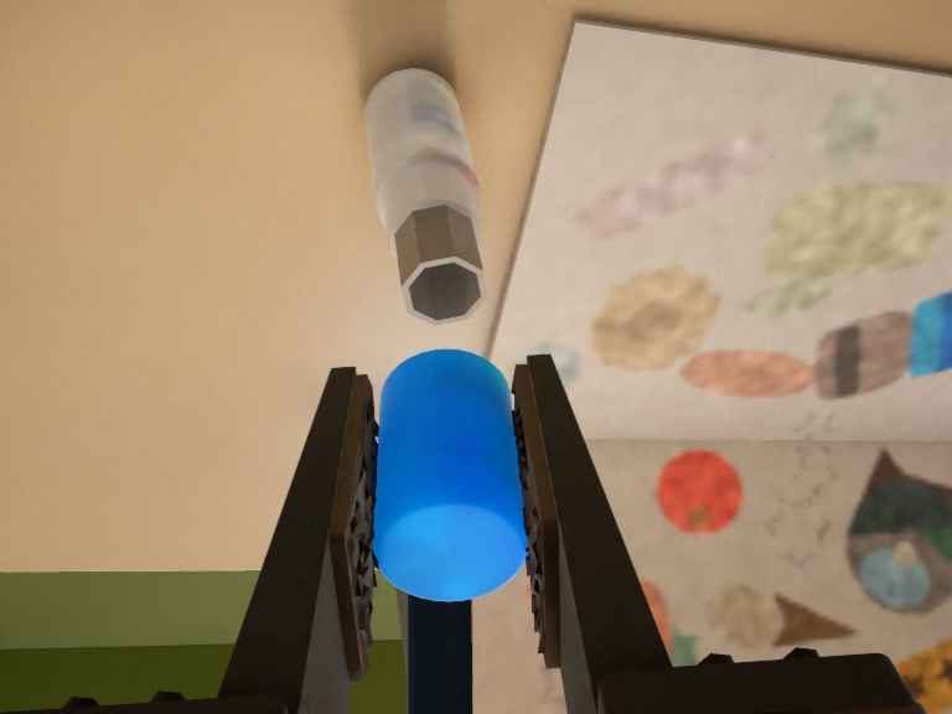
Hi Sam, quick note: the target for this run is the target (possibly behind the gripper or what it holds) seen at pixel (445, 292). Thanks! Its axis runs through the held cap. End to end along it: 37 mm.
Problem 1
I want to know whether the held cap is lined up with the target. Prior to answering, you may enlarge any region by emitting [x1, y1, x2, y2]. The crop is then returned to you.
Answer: [130, 100, 660, 630]
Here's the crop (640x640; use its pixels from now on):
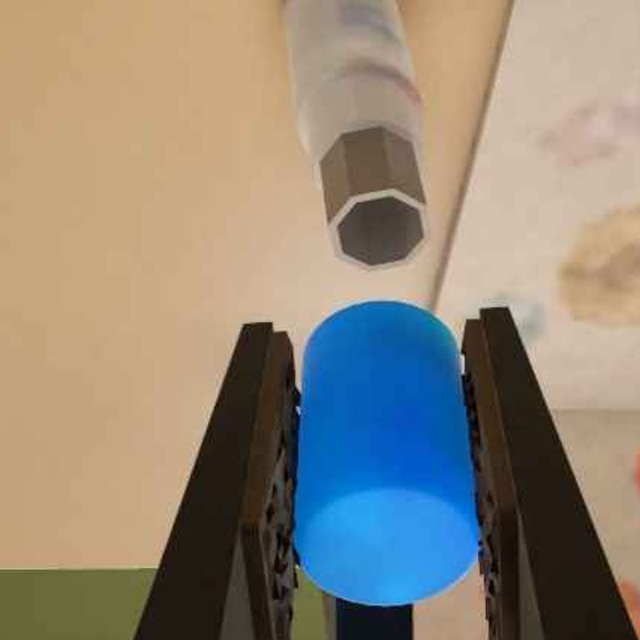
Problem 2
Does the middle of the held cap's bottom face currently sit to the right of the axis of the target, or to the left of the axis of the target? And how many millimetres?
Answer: 3.5 mm left
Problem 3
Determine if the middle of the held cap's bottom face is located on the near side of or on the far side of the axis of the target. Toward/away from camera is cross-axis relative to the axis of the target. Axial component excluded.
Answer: Near side
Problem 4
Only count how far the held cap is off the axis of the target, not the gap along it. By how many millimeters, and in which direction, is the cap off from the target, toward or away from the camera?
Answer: 3.1 mm toward the camera
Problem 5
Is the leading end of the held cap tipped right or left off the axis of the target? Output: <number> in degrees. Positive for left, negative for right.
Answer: -4.4
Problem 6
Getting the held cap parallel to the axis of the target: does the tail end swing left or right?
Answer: Right
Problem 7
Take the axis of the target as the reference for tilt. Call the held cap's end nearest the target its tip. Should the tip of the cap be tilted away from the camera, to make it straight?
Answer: No
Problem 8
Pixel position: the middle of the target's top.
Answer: (380, 231)
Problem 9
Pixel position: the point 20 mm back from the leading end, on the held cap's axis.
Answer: (384, 454)
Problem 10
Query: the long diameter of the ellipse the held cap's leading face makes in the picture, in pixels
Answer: 157
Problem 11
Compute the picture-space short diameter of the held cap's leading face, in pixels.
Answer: 121
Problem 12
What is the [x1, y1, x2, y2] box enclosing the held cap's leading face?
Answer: [302, 299, 459, 420]
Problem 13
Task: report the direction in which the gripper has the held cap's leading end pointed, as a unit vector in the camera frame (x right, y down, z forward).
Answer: [-0.05, -0.60, 0.80]
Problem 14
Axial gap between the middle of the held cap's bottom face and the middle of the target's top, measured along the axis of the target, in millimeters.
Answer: 34.9 mm
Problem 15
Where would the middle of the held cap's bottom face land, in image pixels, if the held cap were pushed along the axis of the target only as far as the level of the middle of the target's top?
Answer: (358, 221)
